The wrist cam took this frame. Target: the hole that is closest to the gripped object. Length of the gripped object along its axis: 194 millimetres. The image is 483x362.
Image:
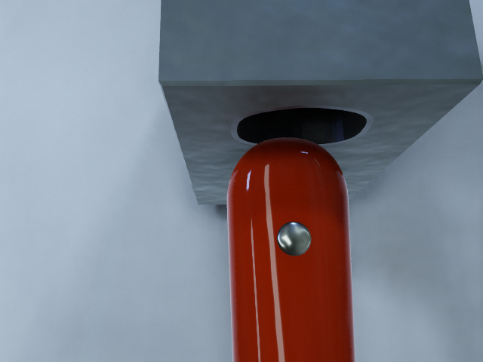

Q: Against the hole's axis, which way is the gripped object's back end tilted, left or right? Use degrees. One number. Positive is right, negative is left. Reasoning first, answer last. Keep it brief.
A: Leading end at (284, 140)
30 mm back along its center line: (291, 340)
If it were straight, that would be at (294, 340)
The difference has a component of 2.3 px left
At about 7.11 px/mm, that's 2.3 / 7.11 = 0.3 mm
Its back end leans asin(0.3 / 30) = 1° that way, so its leading end points right
=> -1
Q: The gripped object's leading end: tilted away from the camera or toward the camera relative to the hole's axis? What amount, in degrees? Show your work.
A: If it were straight, the gripped object would be seen about 69° from end-on
It's seen about 70° from end-on
Its back end leans 70 - 69 = 1° away from the camera, so its leading end points toward the camera
=> 1° toward
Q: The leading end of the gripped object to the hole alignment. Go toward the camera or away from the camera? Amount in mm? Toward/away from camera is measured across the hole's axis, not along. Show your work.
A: Leading end at (284, 140), hole at (300, 128)
Gap along the axis ≈ 1.1 mm
Pushed straight in, it lands at (284, 134)
Its miss has a component of 4.5 px away from the camera
Scale that way ≈ 2.35 px/mm
Offset = 4.5 / 2.35 = 1.9 mm
=> 1.9 mm toward
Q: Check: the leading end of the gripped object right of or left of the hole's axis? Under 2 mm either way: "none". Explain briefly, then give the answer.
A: Leading end at (284, 140), hole at (300, 128)
Gap along the axis ≈ 1.1 mm
Pushed straight in, it lands at (284, 134)
Its miss has a component of 16.7 px left
Scale that way ≈ 6.41 px/mm
Offset = 16.7 / 6.41 = 2.6 mm
=> Left
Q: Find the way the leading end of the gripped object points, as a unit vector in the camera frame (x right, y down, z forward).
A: [-0.01, -0.97, 0.25]
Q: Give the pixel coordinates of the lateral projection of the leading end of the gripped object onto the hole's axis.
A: (300, 135)
